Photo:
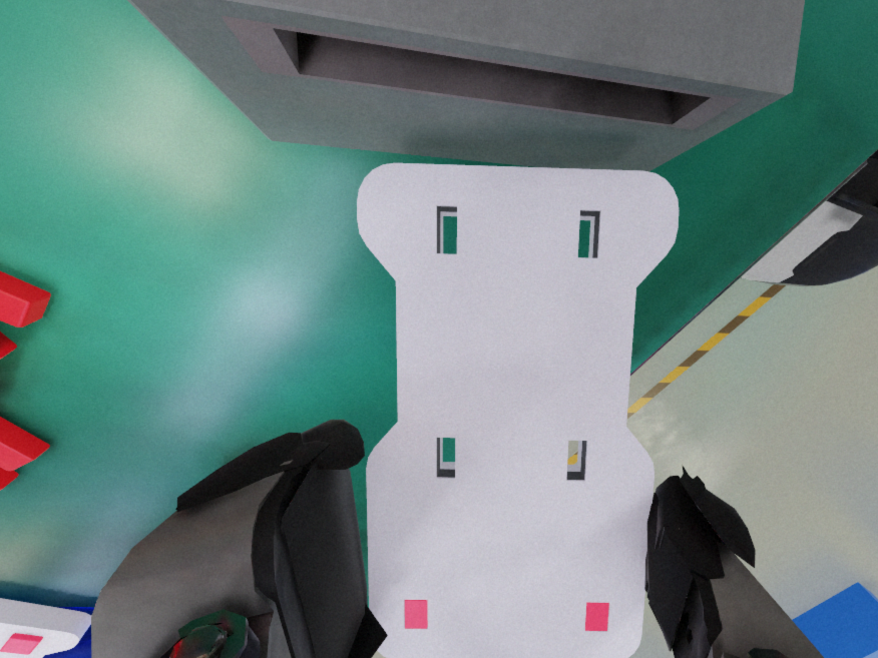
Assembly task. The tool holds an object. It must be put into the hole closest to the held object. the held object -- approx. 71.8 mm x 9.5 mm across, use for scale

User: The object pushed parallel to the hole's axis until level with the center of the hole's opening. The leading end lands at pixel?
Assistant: [520, 130]

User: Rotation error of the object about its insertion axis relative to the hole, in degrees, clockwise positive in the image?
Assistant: -12

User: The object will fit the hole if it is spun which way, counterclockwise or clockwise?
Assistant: clockwise

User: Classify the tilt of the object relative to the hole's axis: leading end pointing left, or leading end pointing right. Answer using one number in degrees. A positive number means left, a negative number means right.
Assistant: 0

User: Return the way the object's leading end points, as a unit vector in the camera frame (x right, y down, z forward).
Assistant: [0.03, -0.99, -0.13]

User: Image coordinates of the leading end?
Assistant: [519, 174]

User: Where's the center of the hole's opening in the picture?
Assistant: [512, 86]

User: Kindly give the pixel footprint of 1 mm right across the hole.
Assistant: 5.6

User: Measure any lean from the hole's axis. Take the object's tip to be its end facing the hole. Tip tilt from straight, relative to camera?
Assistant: 2° away from the camera.

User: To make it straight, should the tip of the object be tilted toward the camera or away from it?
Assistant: The tip should be tilted 2° toward the camera.

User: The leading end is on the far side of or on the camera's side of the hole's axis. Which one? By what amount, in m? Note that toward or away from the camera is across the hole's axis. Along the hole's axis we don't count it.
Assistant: far side, 0.0174 m

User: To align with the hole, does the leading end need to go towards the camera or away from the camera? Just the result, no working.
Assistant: towards
